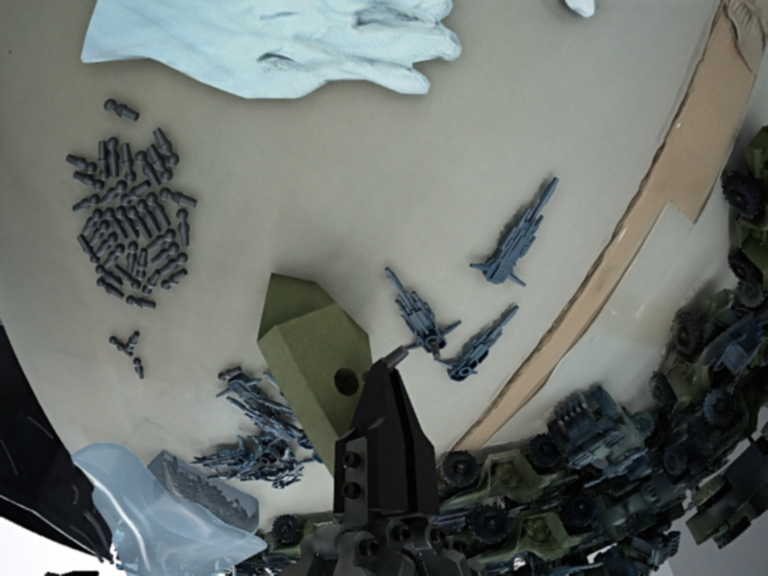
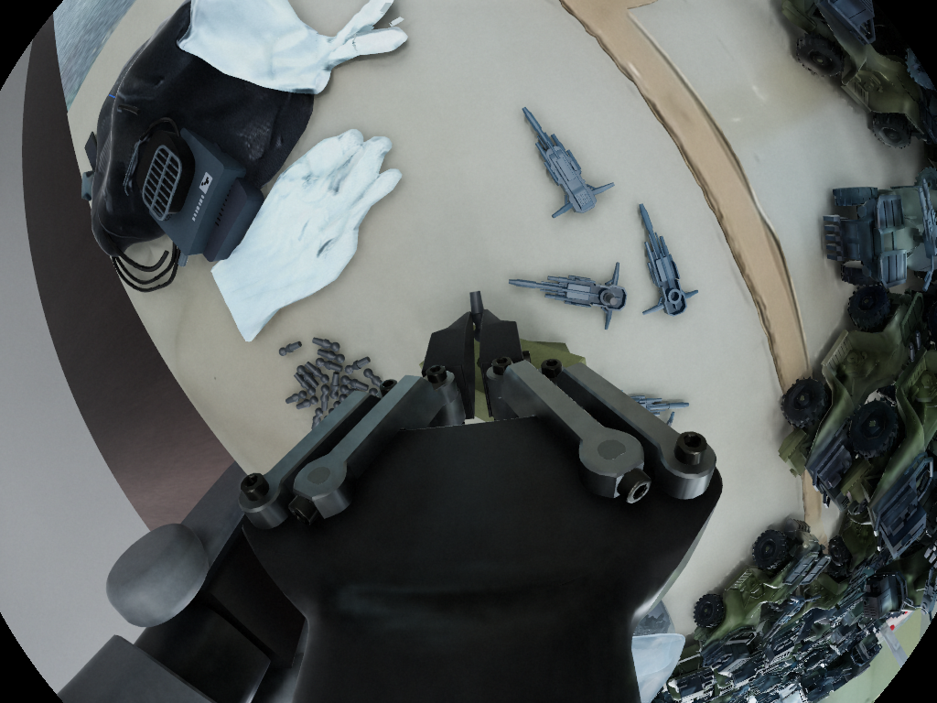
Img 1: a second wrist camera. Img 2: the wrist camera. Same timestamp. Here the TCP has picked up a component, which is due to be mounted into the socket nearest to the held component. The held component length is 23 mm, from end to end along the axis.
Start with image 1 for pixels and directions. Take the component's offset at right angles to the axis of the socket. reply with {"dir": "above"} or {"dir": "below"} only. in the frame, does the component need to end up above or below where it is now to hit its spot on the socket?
{"dir": "above"}

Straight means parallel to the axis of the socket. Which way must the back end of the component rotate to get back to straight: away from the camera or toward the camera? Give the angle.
Toward the camera, 21.6°

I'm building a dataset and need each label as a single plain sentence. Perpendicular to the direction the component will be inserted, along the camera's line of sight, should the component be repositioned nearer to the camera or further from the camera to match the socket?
It should be repositioned further from the camera.

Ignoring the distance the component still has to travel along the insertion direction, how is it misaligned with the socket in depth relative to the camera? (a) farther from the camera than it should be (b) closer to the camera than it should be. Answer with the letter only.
b

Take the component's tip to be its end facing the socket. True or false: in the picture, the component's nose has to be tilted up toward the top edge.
True

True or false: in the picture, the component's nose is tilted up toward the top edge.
False
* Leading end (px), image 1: (364, 382)
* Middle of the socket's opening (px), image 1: (346, 381)
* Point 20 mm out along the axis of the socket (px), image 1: (373, 369)
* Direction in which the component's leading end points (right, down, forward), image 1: [-0.71, 0.65, 0.27]
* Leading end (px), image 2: (482, 342)
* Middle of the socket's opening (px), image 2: (489, 359)
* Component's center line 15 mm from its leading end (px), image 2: (477, 309)
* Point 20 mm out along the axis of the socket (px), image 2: (477, 326)
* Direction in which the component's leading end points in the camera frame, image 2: [0.15, 0.96, 0.22]
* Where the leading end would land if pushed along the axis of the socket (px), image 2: (490, 364)
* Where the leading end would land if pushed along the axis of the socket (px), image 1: (346, 390)
